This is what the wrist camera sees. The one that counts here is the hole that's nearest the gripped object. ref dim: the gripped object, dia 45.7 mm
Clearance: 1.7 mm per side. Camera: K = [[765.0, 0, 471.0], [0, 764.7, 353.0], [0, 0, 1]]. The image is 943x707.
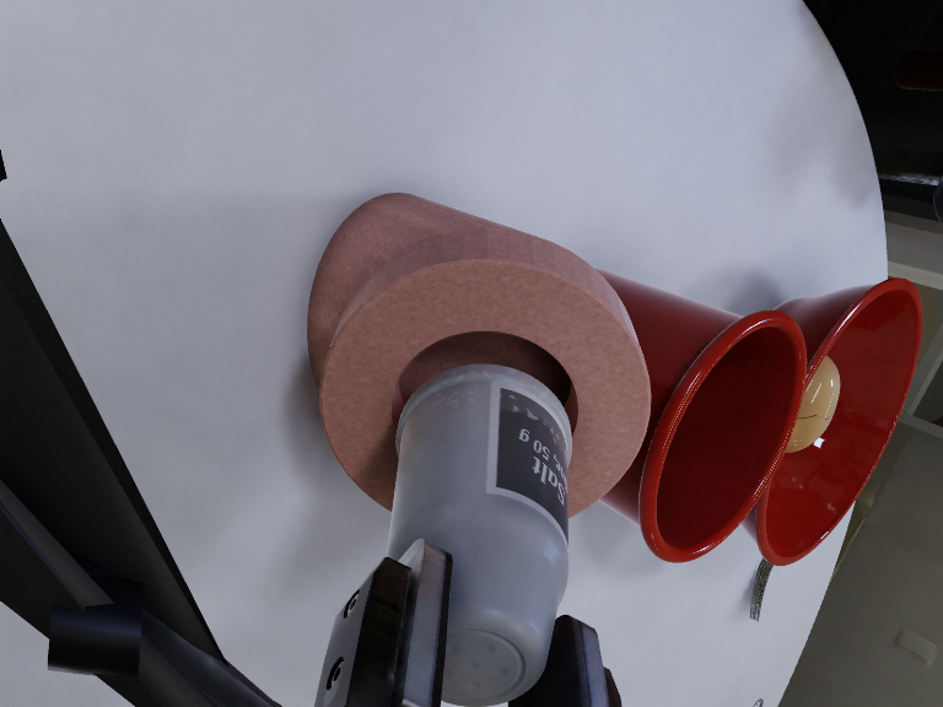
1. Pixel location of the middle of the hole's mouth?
(484, 413)
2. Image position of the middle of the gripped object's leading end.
(484, 436)
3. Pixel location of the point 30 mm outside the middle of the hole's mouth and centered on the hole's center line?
(483, 486)
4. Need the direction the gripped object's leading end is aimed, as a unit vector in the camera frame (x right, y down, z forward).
[0.05, -0.49, 0.87]
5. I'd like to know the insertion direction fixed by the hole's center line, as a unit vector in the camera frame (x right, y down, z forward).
[0.02, -0.49, 0.87]
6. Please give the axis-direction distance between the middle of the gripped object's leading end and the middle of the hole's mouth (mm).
1.6 mm
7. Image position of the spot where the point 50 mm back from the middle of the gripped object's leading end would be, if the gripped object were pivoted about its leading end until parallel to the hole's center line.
(482, 575)
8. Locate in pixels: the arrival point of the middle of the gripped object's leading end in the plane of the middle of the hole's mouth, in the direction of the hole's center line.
(484, 432)
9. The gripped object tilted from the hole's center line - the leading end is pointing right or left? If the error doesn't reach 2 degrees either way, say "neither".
neither
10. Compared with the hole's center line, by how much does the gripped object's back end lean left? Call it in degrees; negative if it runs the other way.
1
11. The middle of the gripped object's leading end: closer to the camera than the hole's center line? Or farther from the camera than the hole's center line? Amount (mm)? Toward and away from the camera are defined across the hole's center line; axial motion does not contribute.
farther, 6.1 mm
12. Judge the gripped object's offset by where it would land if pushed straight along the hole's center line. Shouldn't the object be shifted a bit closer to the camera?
Yes
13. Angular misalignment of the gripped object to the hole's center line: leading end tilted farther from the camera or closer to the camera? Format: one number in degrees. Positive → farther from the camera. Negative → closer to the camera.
0
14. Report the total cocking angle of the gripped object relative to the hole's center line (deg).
1 degree
